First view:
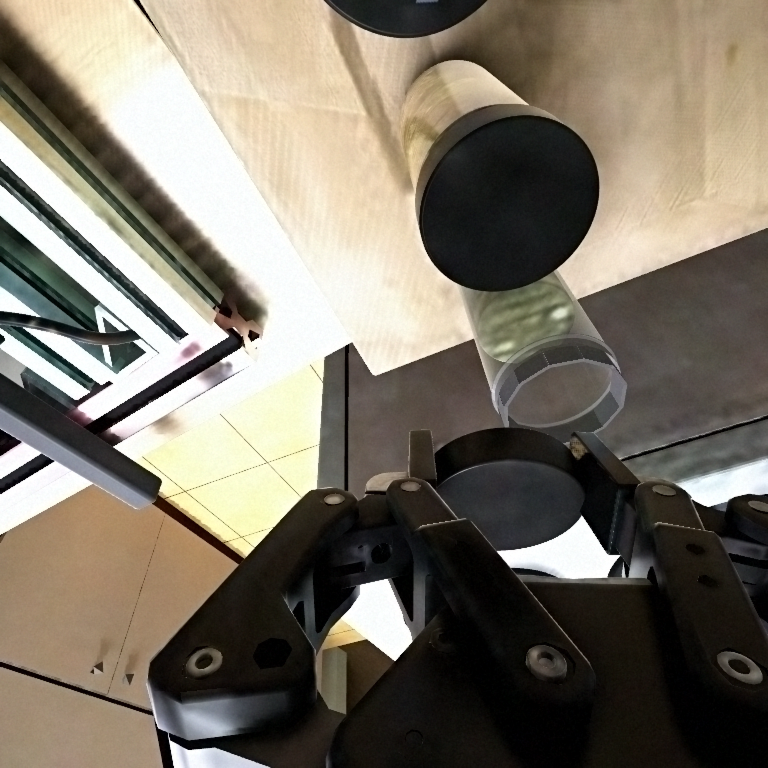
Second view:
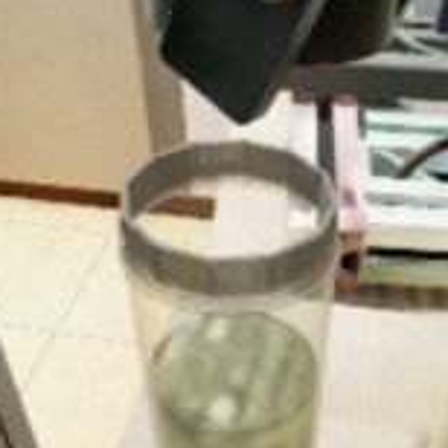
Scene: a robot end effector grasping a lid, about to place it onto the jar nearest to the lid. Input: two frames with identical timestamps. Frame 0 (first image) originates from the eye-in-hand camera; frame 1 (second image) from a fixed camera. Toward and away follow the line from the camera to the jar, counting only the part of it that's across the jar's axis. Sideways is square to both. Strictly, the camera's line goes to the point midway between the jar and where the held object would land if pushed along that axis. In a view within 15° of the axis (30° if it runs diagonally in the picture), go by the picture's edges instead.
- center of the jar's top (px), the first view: (564, 406)
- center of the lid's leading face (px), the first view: (498, 478)
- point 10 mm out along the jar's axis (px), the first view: (573, 426)
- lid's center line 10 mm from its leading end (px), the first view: (502, 503)
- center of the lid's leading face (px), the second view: (271, 23)
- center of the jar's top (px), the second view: (230, 193)
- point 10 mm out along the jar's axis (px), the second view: (229, 149)
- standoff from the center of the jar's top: 23.4 mm
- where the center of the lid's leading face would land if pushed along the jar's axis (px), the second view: (269, 126)
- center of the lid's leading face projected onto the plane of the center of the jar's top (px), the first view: (483, 427)
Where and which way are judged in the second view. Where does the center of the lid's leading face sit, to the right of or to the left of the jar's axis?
right
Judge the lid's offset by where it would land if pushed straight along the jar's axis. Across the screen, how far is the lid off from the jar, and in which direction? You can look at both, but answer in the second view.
8.3 mm to the right
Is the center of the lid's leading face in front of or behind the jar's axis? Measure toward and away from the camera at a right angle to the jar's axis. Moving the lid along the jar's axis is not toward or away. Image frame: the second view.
behind
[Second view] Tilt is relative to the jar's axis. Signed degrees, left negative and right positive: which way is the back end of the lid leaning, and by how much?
+2.5°
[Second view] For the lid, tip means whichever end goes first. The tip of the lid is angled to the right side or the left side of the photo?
It is angled to the left side.
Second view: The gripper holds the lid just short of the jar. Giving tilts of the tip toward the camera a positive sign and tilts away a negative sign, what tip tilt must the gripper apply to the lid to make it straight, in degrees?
-4.8°
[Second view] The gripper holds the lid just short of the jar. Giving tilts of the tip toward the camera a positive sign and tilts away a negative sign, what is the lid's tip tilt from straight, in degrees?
+4.8°
